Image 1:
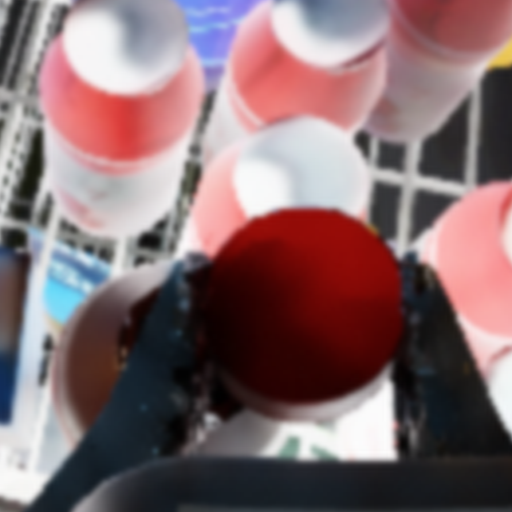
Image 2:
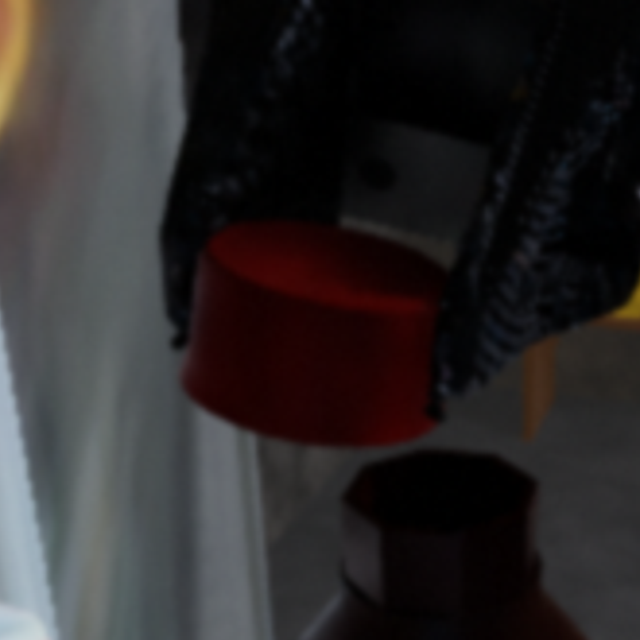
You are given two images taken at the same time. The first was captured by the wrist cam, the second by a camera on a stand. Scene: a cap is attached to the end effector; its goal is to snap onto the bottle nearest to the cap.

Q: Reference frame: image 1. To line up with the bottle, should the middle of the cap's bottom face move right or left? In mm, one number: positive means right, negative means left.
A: -14.8
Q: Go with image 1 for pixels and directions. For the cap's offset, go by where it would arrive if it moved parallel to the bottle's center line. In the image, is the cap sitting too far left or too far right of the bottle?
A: Right
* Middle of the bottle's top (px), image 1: (197, 342)
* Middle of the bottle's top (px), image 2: (442, 490)
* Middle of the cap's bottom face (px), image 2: (316, 386)
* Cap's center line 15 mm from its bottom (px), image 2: (333, 268)
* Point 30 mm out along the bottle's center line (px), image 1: (220, 303)
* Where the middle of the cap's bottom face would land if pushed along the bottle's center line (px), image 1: (287, 339)
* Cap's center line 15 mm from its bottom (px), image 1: (305, 303)
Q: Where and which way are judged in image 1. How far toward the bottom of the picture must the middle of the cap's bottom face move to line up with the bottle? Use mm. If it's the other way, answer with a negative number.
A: 1.0
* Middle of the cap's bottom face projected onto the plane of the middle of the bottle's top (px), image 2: (322, 487)
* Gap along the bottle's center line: 13.5 mm
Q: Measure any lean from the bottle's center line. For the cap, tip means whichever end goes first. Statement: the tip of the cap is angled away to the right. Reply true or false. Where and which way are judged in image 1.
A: true
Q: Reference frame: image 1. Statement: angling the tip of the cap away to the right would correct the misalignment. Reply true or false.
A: false
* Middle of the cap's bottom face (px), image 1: (303, 324)
